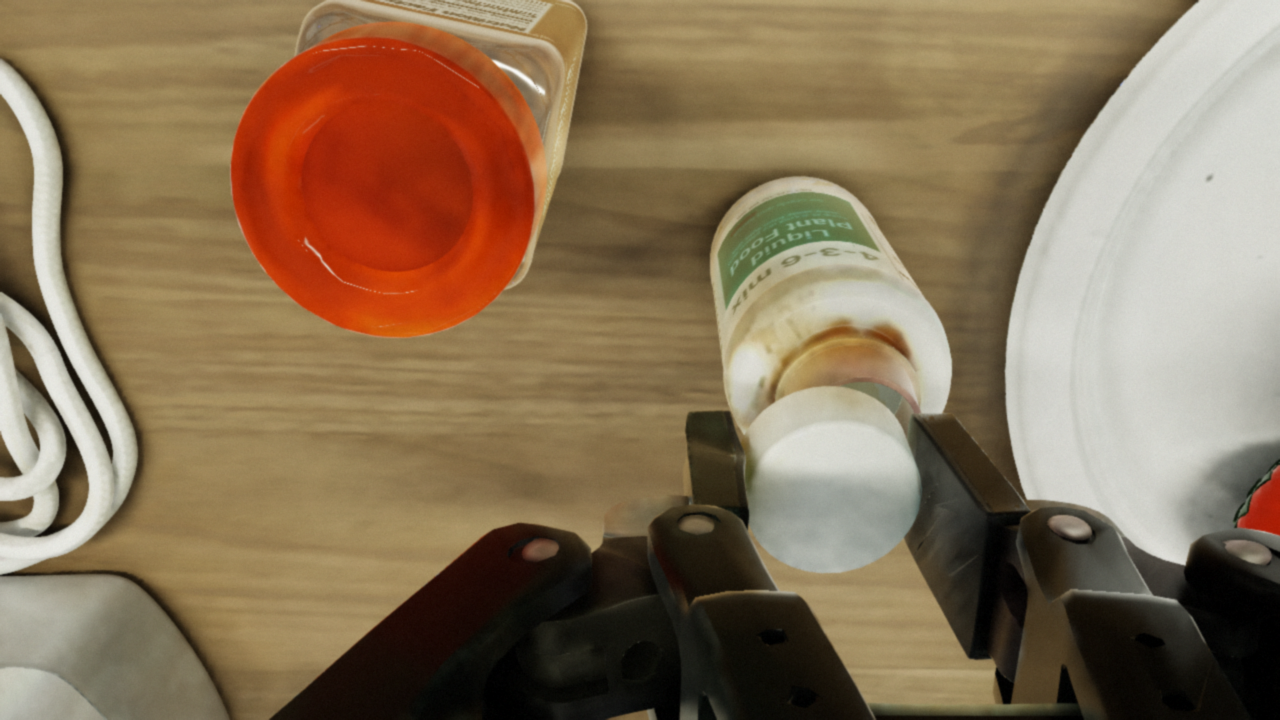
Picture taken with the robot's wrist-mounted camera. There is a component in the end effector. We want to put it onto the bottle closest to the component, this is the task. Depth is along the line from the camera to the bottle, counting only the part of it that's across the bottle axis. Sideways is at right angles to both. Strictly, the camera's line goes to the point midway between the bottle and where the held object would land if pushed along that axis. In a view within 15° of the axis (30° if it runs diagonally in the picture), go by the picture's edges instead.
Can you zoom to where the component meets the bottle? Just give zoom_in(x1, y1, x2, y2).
zoom_in(640, 250, 1040, 650)
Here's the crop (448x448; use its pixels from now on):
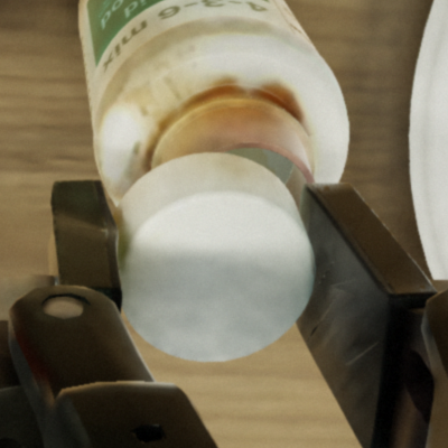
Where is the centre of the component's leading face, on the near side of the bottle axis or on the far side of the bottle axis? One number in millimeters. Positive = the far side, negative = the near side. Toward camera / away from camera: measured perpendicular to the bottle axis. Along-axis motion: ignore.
-5
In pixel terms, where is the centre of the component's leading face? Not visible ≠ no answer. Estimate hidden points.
(203, 237)
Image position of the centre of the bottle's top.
(245, 207)
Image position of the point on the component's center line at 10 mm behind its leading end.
(215, 275)
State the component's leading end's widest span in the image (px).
194 px
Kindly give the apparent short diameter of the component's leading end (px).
165 px
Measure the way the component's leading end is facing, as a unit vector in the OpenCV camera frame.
[-0.01, -0.42, 0.91]
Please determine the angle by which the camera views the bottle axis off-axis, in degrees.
30 degrees
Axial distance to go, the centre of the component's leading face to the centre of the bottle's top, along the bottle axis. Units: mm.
13 mm
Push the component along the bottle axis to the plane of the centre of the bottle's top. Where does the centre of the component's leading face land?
(190, 193)
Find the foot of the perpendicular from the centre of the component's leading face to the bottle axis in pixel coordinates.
(261, 251)
